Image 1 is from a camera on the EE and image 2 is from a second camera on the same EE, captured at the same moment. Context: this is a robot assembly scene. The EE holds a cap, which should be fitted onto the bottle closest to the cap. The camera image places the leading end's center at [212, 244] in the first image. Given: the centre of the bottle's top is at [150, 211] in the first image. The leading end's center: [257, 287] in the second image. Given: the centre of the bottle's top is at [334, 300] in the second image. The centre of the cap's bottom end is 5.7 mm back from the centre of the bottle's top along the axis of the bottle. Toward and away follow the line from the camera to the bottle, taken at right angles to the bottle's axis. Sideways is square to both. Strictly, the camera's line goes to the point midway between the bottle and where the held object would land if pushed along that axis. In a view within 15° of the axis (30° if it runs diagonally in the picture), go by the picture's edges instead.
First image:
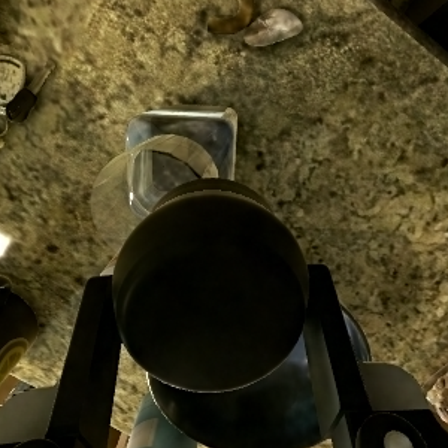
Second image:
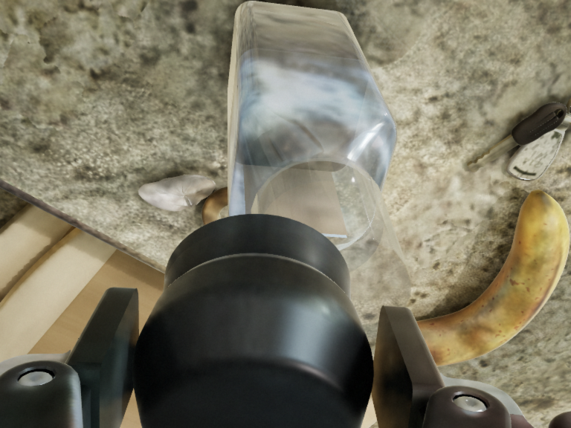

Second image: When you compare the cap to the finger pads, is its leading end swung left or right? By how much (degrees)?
0°
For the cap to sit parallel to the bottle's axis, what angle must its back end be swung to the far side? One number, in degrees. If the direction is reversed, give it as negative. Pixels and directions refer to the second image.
1
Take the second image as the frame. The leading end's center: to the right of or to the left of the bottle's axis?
Left
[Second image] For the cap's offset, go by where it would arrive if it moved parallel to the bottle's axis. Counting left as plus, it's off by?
19.9 mm
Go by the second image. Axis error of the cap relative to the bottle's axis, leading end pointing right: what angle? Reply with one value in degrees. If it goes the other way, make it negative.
4
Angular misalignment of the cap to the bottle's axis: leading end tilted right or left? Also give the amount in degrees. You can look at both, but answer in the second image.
Right, 4°
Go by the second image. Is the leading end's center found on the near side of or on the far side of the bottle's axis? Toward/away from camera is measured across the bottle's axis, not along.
Near side
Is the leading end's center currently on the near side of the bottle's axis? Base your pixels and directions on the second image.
Yes
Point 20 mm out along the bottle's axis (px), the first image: [133, 233]
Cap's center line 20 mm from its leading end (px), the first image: [212, 273]
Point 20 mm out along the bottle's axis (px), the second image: [345, 356]
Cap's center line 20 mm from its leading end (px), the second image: [255, 347]
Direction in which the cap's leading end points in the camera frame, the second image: [0.00, -0.59, 0.81]
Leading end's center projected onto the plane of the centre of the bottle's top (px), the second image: [256, 272]
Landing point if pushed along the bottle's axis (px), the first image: [213, 237]
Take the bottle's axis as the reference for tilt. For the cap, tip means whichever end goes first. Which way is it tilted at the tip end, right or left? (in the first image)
left
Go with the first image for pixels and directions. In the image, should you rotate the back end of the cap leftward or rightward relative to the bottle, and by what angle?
Leftward, 4°
